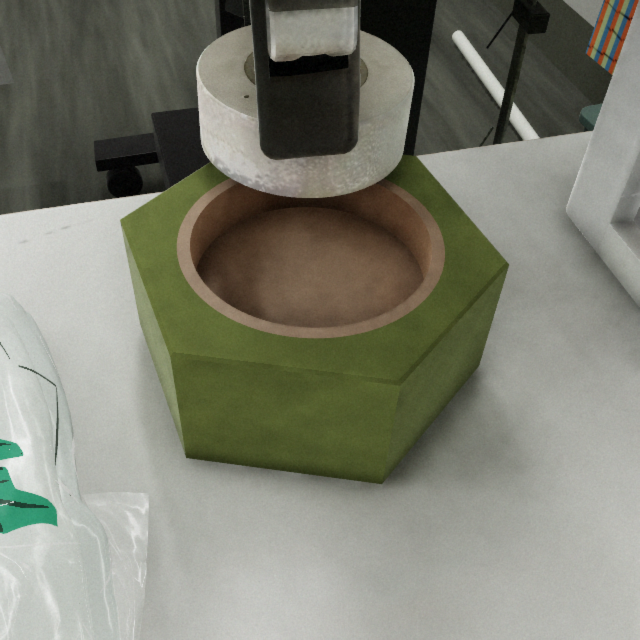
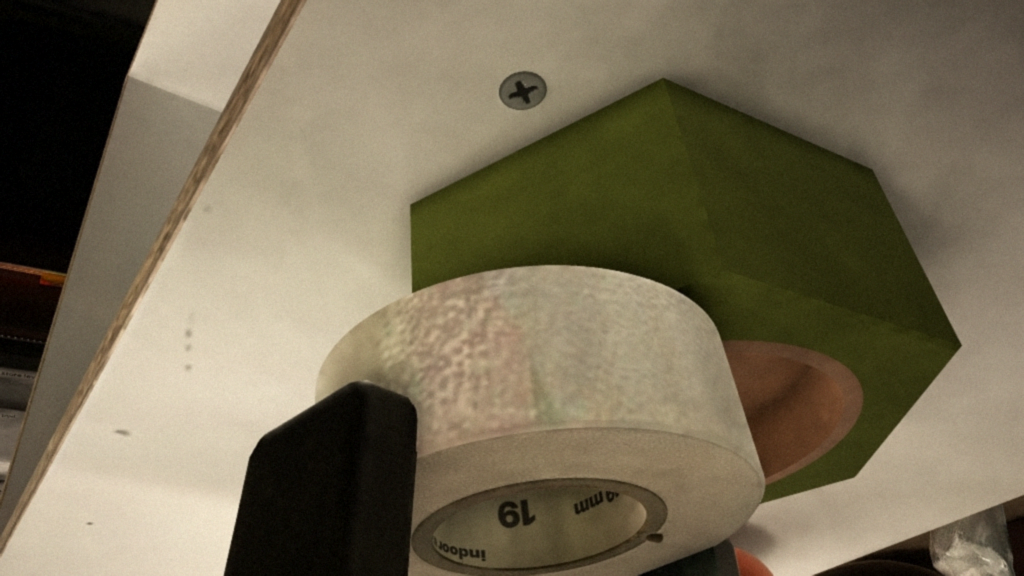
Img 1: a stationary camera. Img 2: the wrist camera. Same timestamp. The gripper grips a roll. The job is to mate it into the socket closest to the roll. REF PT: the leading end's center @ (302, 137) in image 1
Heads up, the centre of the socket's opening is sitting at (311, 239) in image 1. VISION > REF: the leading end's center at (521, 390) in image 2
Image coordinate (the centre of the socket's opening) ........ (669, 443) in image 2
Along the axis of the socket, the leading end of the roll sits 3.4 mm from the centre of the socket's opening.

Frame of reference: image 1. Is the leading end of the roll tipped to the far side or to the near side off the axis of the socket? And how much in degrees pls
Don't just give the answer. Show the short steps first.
If it were straight, the roll would be seen about 57° from end-on
It's seen about 57° from end-on
Its back end leans 57 - 57 = 0°
Answer: 0°
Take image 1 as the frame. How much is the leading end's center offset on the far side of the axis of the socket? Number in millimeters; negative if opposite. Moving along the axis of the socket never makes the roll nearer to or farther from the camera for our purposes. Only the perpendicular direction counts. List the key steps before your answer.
Image 1: leading end at (302, 137), socket at (311, 239)
Image 2: leading end at (521, 390), socket at (669, 443)
Let g be the gap along the axis, d the offset away from image 1's camera, and s the offset to the right in image 1
s ≈ -3.1 mm
In image 1 it looks 27.3 mm out along the axis: 0.76 g + 0.65 d + 0.01 s = 27.3
In image 2 it looks -10.7 mm out along the axis: 0.91 g - 0.37 d - 0.16 s = -10.7
Solving: g = 3.2 mm, d = 38.2 mm
Answer: 38.2
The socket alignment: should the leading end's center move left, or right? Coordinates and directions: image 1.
Right
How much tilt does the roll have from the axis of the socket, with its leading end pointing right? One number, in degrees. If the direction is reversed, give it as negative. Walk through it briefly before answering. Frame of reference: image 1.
Leading end at (302, 137)
10 mm back along its center line: (304, 103)
If it were straight, that would be at (303, 103)
The difference has a component of 0.7 px right
At about 3.86 px/mm, that's 0.7 / 3.86 = 0.2 mm
Its back end leans asin(0.2 / 10) = 1° that way, so its leading end points left
Answer: -1
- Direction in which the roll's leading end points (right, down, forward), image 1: [-0.06, 0.69, 0.72]
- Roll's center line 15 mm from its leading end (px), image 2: (535, 494)
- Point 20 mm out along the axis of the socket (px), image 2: (697, 562)
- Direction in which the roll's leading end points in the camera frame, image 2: [-0.11, -0.79, 0.60]
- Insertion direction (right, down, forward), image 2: [-0.09, -0.80, 0.60]
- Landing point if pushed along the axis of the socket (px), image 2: (519, 368)
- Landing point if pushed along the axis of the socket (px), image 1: (302, 148)
